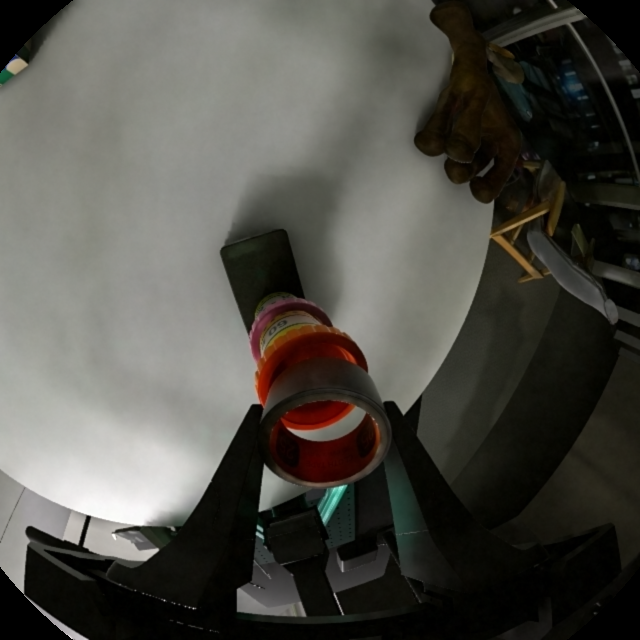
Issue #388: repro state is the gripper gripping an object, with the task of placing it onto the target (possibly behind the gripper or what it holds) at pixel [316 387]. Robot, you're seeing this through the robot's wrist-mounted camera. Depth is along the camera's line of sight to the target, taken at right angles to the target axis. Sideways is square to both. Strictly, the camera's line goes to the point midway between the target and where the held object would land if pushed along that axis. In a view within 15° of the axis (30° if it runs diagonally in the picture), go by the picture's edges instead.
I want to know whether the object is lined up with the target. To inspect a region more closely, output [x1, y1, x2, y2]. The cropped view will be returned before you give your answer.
[190, 280, 400, 490]
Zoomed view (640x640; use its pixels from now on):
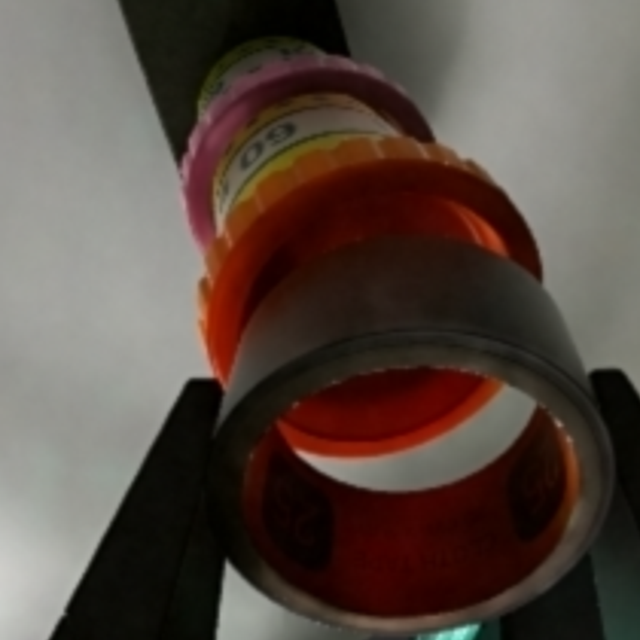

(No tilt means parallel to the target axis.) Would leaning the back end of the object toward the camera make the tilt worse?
Yes

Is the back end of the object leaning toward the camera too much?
Yes

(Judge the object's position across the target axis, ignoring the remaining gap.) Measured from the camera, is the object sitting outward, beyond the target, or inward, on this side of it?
Outward

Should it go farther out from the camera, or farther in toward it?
Farther in toward the camera, 5.1 mm.

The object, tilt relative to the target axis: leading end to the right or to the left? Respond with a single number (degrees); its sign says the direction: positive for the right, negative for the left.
12

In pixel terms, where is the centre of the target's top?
(385, 327)

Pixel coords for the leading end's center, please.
(405, 386)

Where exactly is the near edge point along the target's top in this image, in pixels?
(312, 184)

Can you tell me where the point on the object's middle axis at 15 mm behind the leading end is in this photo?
(410, 452)

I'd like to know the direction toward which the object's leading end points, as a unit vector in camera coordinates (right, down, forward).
[-0.03, -0.26, 0.97]

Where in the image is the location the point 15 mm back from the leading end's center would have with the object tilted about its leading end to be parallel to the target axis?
(441, 455)
